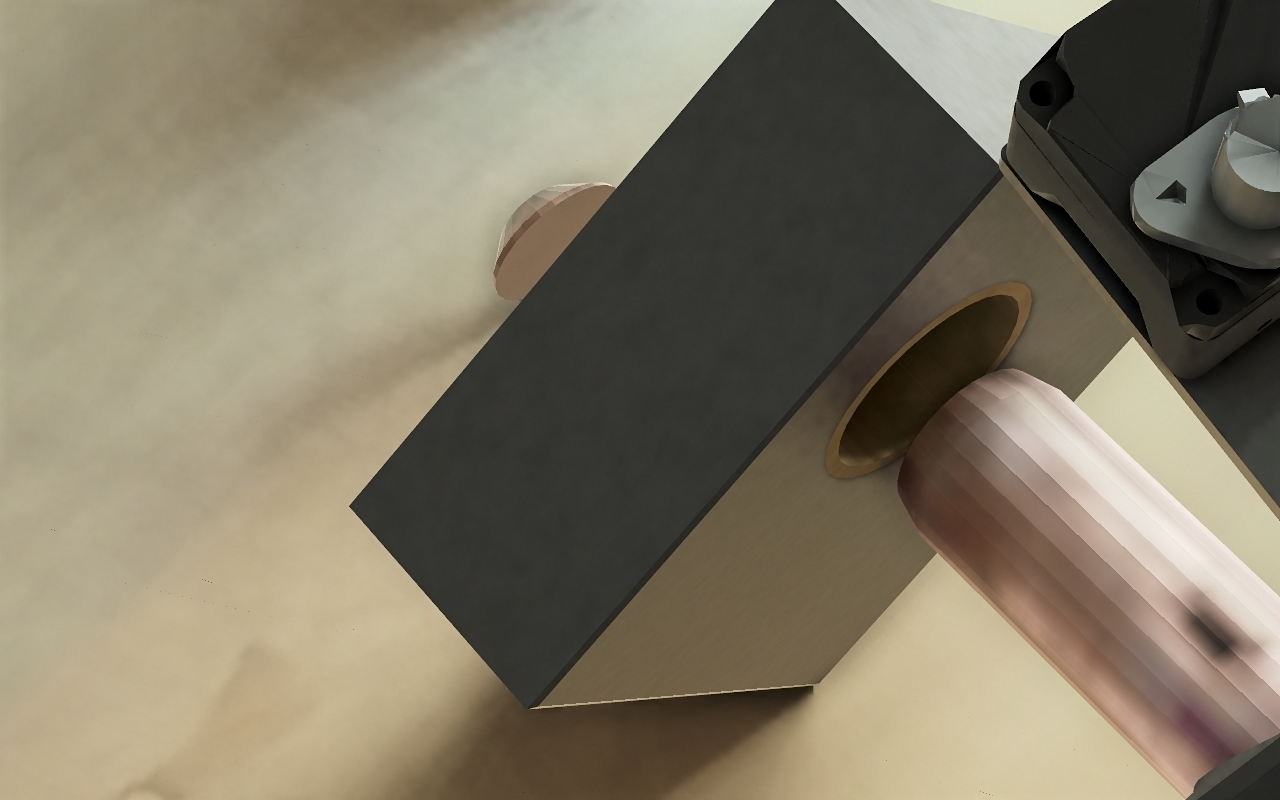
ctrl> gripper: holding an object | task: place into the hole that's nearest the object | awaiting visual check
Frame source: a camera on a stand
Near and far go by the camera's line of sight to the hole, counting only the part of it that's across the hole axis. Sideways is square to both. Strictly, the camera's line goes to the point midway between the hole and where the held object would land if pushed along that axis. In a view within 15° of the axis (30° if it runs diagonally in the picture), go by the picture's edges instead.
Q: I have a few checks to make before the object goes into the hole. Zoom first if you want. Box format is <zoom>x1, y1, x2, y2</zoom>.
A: <zoom>580, 50, 1280, 750</zoom>
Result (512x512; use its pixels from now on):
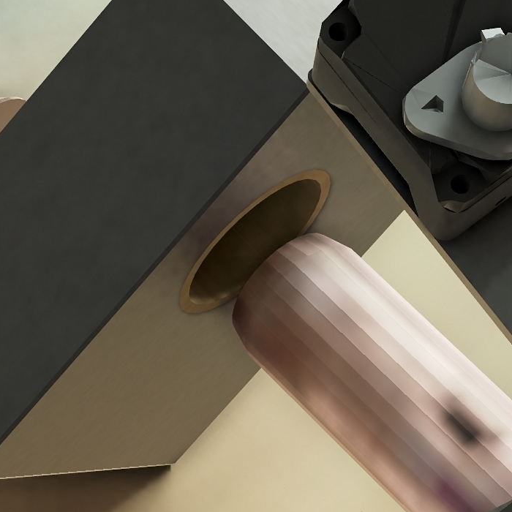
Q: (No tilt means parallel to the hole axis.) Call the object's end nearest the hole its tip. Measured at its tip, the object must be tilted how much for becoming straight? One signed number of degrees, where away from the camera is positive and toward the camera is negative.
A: -9°
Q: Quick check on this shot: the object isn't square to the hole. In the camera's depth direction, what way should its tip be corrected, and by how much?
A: Toward the camera, 9°
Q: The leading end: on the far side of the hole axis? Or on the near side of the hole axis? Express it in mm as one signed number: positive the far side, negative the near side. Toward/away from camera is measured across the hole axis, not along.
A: 19.2
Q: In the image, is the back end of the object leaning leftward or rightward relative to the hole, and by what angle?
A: Rightward, 3°
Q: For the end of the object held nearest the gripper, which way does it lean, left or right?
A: right
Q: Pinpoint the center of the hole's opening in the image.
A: [255, 242]
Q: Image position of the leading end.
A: [280, 283]
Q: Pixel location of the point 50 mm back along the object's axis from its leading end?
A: [497, 489]
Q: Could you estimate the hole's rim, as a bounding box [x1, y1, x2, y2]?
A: [189, 179, 320, 304]
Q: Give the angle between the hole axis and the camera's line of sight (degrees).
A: 72°
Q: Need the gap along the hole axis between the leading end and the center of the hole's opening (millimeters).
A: 1.7 mm
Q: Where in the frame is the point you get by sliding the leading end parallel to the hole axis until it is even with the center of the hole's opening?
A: [273, 276]
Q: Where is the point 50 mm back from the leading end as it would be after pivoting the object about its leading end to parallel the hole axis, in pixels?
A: [496, 509]
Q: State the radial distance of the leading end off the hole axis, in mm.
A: 19.2 mm
